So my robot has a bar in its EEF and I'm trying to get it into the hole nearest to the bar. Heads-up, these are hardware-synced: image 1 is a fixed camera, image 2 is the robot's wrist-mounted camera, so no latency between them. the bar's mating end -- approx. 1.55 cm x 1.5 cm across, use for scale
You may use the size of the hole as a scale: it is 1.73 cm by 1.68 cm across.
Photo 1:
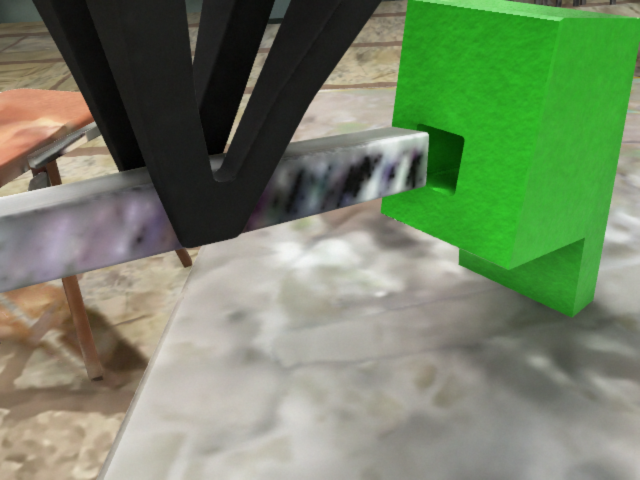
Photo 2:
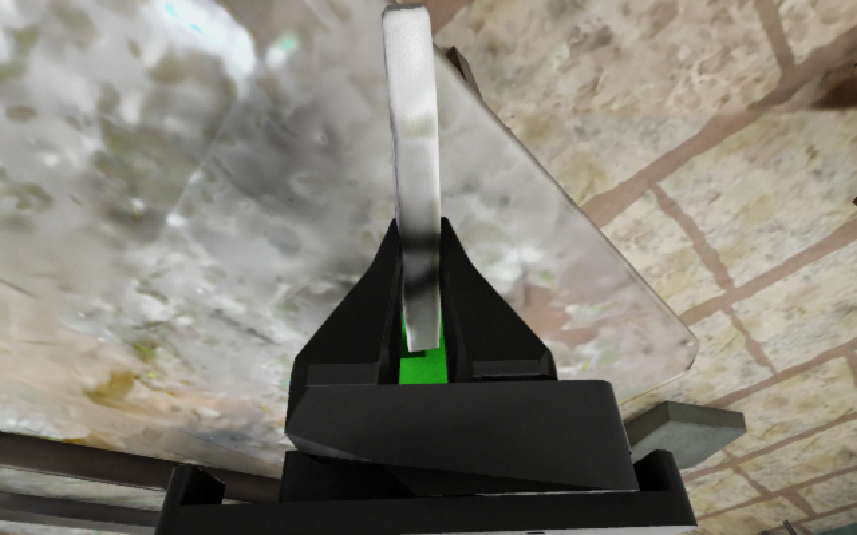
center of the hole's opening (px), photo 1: (435, 159)
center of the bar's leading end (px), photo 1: (409, 155)
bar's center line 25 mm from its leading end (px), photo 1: (345, 169)
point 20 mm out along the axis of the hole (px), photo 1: (387, 169)
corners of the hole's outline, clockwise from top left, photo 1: (417, 122), (465, 137), (454, 197), (409, 180)
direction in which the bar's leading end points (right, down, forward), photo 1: [0.74, -0.22, 0.63]
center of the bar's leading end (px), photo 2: (421, 337)
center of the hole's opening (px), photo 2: (410, 342)
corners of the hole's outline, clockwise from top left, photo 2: (393, 327), (426, 326), (428, 357), (393, 359)
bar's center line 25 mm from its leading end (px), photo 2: (420, 309)
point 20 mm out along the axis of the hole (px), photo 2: (408, 321)
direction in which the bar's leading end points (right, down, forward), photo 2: [0.01, 0.62, 0.79]
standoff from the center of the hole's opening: 5 mm
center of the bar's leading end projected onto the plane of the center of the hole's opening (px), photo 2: (421, 341)
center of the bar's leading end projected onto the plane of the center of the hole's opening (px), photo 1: (420, 153)
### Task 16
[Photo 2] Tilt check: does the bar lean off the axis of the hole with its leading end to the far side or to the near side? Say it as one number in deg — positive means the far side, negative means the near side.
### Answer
-1
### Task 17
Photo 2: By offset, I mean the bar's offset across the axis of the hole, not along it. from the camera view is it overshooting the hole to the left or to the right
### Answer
to the right
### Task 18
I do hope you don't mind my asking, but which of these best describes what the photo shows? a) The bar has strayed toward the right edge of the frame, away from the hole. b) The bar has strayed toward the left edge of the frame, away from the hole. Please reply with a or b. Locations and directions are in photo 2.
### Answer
a
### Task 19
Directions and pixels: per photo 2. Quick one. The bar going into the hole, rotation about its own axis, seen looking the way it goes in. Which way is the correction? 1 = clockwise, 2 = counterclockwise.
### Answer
1
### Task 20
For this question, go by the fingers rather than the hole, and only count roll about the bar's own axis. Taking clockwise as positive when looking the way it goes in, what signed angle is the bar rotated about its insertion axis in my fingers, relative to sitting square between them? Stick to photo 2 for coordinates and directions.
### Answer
-8°
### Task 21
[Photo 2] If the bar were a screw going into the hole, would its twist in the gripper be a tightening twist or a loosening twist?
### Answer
It would be a loosening twist of 8 degrees.
